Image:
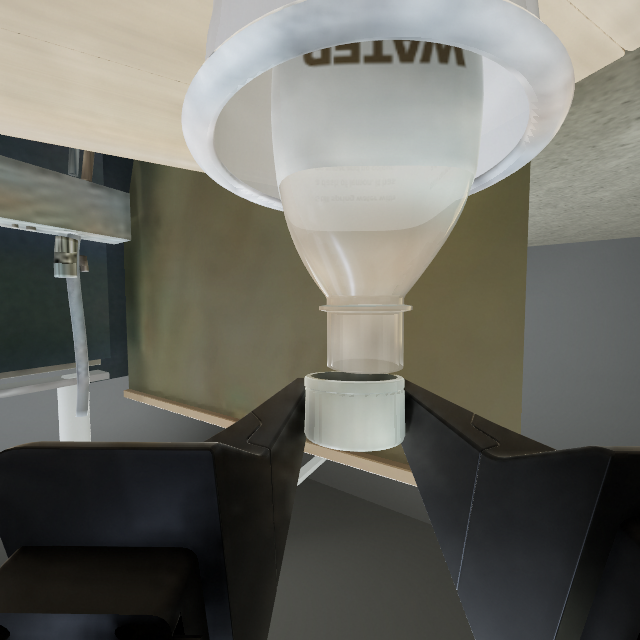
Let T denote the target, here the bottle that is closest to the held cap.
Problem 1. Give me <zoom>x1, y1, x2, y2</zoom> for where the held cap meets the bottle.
<zoom>260, 320, 420, 480</zoom>
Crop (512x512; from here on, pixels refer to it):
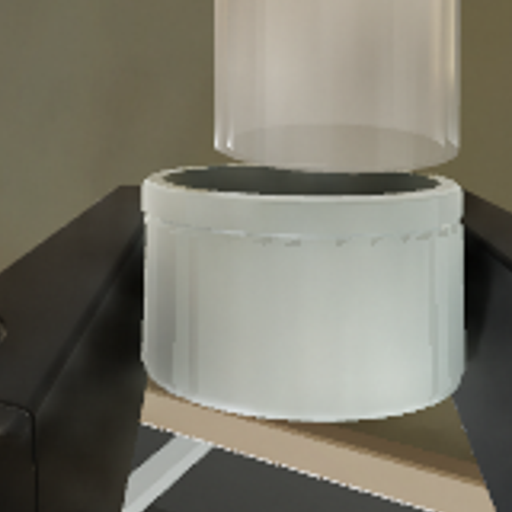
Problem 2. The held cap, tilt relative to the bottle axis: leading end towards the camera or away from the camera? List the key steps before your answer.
Leading end at (299, 178)
10 mm back along its center line: (299, 277)
If it were straight, that would be at (298, 273)
The difference has a component of 4.5 px towards the camera
At about 3.37 px/mm, that's 4.5 / 3.37 = 1.3 mm
Its rear end leans asin(1.3 / 10) = 7° that way, so its leading end points away from the camera
Final answer: Away
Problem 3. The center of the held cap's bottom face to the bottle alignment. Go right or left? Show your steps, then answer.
Leading end at (299, 178), bottle at (334, 144)
Gap along the axis ≈ 3.5 mm
Pushed straight on, it lands at (299, 144)
Its miss has a component of 35.3 px left
Scale that way ≈ 9.75 px/mm
Offset = 35.3 / 9.75 = 3.6 mm
Final answer: Right
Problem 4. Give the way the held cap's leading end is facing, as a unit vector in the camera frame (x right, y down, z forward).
[0.01, -1.00, 0.08]
